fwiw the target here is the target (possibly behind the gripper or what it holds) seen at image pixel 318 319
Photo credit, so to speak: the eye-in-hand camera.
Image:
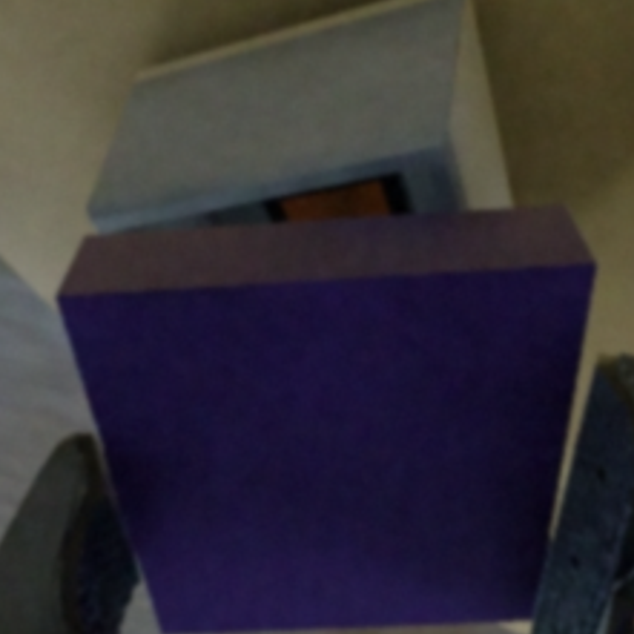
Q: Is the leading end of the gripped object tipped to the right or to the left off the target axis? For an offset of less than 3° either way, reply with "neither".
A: Left
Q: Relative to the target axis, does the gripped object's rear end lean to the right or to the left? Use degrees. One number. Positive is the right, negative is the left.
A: 6
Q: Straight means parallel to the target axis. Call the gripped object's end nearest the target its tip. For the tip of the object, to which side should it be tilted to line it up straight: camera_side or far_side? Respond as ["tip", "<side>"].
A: ["tip", "camera_side"]
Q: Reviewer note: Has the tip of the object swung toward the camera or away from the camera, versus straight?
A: The tip has swung 20° away from the camera.
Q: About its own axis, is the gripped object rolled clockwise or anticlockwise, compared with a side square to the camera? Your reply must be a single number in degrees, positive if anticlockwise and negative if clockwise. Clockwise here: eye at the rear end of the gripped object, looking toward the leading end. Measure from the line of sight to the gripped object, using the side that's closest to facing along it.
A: 3
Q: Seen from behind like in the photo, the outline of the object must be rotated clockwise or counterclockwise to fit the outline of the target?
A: counterclockwise
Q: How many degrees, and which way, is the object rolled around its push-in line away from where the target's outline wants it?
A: 15° clockwise.
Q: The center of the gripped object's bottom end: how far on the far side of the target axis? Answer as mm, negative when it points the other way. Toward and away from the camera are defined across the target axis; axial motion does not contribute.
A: 1.7
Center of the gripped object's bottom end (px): (335, 417)
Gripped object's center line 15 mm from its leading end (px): (336, 476)
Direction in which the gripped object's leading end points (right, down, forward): [0.01, -0.69, 0.72]
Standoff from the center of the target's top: 18.0 mm
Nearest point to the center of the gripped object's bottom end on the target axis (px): (301, 404)
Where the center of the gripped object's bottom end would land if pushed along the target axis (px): (350, 332)
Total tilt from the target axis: 21°
